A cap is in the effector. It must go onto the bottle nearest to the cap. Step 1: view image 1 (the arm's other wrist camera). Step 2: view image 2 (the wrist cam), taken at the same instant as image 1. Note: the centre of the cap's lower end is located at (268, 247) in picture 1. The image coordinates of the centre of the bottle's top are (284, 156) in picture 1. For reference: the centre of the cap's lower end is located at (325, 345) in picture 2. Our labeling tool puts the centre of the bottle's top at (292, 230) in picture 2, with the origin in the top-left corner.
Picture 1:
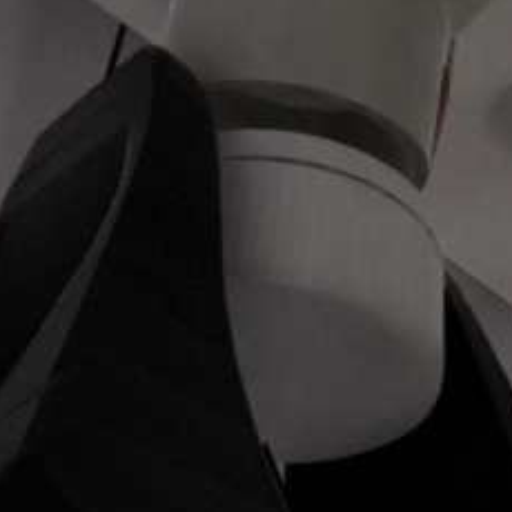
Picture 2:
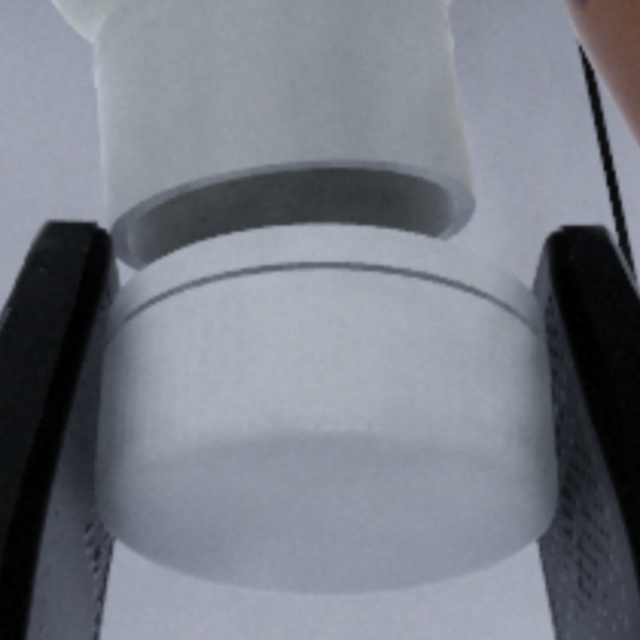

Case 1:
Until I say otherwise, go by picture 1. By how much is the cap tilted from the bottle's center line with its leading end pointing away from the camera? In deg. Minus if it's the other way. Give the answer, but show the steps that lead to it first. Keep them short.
If it were straight, the cap would be seen about 68° from end-on
It's seen about 53° from end-on
Its rear end leans 68 - 53 = 15° closer to the camera, so its leading end points farther from the camera
Answer: 15
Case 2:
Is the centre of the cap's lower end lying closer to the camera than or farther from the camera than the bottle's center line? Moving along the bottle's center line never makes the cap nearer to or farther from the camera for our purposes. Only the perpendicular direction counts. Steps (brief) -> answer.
Picture 1: leading end at (268, 247), bottle at (284, 156)
Picture 2: leading end at (325, 345), bottle at (292, 230)
Let g be the gap along the axis, d the offset away from picture 1's camera, and s the offset to the right in picture 1
s ≈ 0.3 mm
In picture 1 it looks 10.5 mm out along the axis: 0.9 g + 0.44 d = 10.5
In picture 2 it looks 1.7 mm across the axis (right is positive): 0.61 d + 0.79 s = 1.7
Solving: g = 10.5 mm, d = 2.4 mm
Answer: Farther
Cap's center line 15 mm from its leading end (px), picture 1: (257, 362)
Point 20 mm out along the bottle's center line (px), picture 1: (252, 319)
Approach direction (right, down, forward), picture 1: [0.18, -0.88, 0.43]
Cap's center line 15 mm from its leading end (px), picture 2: (326, 500)
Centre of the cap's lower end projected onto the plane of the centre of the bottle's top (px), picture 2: (311, 234)
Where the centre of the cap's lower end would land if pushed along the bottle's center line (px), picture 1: (284, 165)
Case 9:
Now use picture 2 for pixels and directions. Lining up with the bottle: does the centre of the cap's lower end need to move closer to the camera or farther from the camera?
Closer
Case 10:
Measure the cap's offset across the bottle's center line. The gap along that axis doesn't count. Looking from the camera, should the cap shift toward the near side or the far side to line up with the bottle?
Near side
